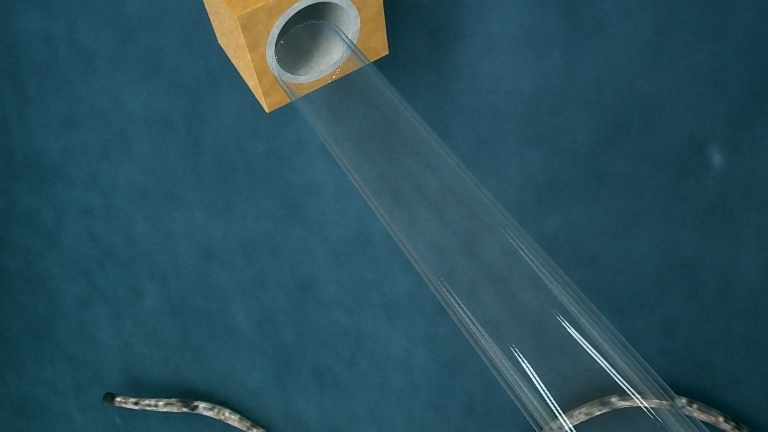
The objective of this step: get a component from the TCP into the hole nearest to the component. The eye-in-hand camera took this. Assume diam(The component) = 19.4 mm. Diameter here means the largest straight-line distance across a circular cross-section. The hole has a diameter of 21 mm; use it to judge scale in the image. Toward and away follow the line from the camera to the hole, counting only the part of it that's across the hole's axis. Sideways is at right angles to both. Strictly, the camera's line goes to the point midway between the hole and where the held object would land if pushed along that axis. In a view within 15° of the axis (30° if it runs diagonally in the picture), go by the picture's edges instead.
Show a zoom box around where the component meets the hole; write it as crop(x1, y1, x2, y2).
crop(180, 0, 560, 380)
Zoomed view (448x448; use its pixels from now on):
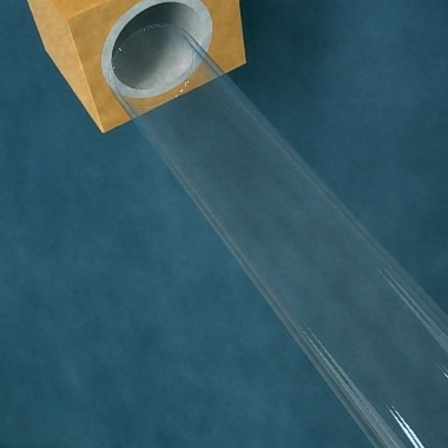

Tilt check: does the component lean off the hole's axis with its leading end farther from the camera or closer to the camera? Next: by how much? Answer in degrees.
farther, 6°

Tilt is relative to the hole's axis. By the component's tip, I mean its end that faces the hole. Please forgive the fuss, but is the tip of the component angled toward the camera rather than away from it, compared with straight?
No

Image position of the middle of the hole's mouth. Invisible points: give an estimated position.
[158, 47]

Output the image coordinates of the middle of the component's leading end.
[152, 66]

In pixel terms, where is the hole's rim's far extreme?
[179, 75]

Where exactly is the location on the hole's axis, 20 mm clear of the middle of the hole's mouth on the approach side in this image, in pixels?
[206, 106]

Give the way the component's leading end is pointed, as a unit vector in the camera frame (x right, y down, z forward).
[-0.48, -0.64, 0.60]

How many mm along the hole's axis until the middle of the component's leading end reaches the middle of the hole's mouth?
5 mm

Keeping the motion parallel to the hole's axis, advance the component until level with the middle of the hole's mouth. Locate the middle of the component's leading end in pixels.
[140, 51]
